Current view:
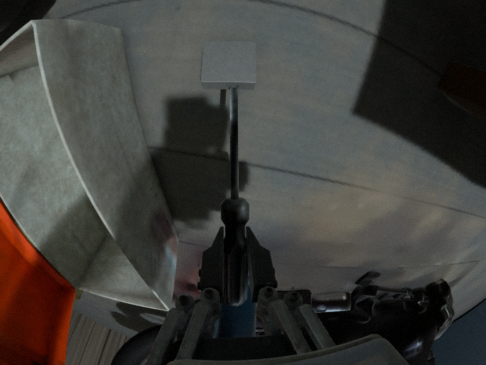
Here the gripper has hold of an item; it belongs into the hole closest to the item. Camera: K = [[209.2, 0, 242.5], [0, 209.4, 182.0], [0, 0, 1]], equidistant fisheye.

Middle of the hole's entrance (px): [234, 86]
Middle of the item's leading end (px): [233, 87]
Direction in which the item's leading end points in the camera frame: [0.01, -0.99, -0.15]
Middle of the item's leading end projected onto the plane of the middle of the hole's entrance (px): [234, 85]

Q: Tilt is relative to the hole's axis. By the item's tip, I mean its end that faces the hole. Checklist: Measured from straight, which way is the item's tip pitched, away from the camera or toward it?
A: The tip is pitched 4° toward the camera.
